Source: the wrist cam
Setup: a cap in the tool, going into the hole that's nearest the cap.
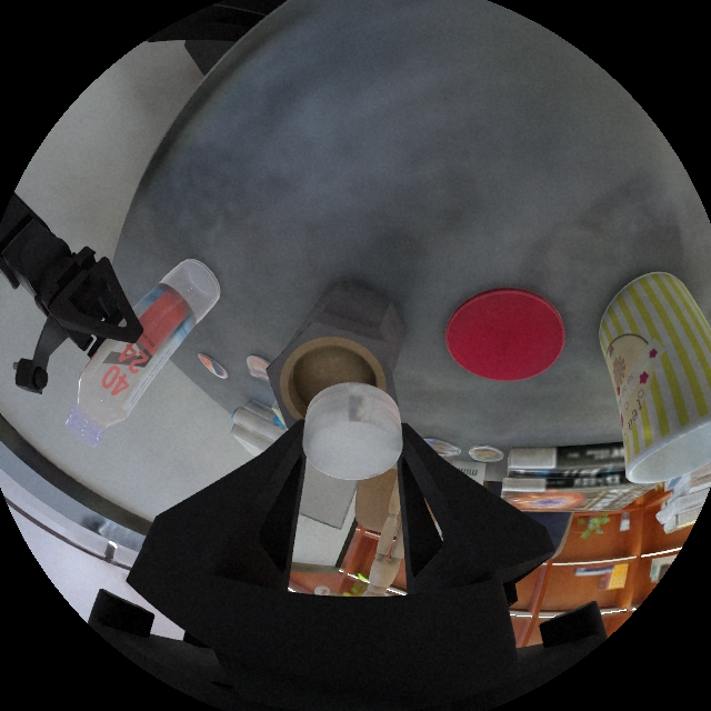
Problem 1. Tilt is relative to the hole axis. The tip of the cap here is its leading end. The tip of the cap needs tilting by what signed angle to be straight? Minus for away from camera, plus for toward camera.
-10.8°

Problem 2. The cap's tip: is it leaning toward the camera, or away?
toward

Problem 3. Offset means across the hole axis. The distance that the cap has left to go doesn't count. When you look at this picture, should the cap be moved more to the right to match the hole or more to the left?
left

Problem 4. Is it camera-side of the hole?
No.

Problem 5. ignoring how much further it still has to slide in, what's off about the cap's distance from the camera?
it's too far
